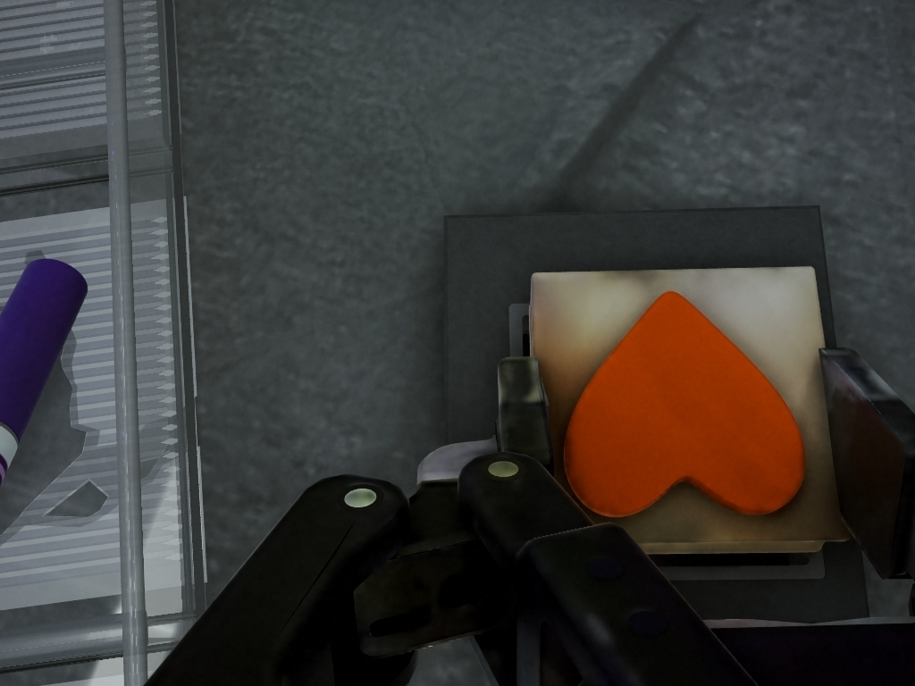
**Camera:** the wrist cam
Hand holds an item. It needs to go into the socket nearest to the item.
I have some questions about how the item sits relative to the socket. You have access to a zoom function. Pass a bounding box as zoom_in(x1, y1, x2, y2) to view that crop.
zoom_in(355, 126, 915, 686)
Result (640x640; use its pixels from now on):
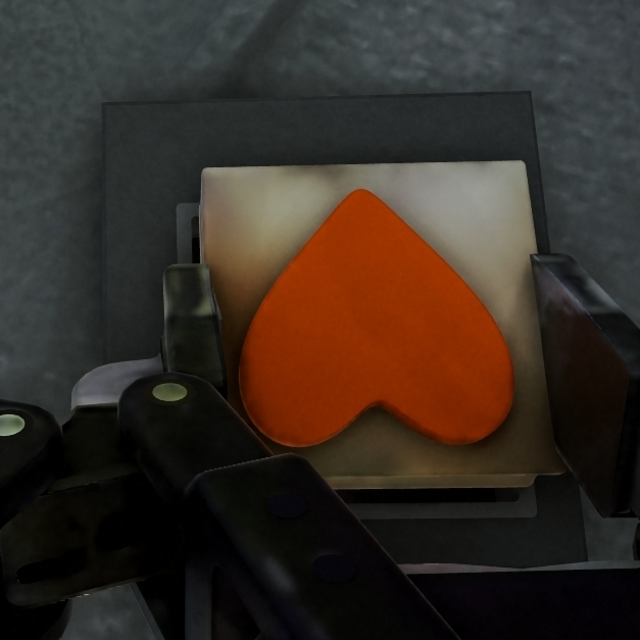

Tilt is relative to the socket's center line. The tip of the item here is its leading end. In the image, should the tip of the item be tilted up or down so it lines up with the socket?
up

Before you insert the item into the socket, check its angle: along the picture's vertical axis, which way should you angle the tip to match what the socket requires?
Up

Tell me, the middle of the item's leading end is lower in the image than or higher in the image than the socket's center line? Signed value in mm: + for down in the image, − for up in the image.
-1
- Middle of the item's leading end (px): x=355, y=341
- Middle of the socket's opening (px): x=348, y=352
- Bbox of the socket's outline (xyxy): [190, 209, 520, 505]
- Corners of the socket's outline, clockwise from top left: x=190, y=216, x=488, y=209, x=520, y=501, x=199, y=505
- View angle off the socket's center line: 13.8°
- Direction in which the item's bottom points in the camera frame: [0.04, 0.32, 0.94]

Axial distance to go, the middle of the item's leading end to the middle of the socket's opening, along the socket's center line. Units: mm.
Hard to tell when looking along the axis: about 0 to 20 mm. A side view would settle it.
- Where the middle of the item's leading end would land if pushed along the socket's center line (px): x=348, y=348
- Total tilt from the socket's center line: 3.1°
